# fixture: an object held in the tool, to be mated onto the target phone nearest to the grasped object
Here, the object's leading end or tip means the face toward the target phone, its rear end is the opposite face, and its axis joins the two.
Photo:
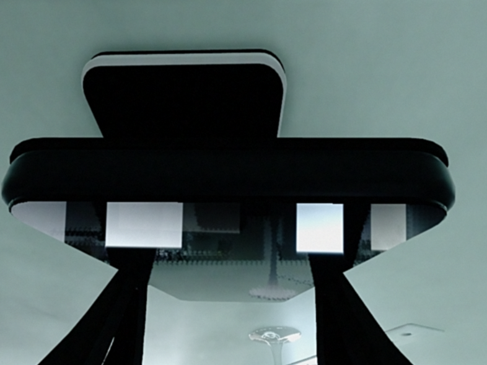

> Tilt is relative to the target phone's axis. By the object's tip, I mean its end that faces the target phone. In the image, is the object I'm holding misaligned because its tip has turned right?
No

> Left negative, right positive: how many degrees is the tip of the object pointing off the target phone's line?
-2°

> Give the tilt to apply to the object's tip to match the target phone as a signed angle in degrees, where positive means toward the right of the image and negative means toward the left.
+2°

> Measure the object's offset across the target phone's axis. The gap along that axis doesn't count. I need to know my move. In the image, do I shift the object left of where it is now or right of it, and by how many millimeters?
Left of it, 15 mm

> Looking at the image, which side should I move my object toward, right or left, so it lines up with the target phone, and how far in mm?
Left, 15 mm

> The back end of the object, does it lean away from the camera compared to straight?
Yes

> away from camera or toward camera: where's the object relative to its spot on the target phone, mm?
toward camera, 6 mm
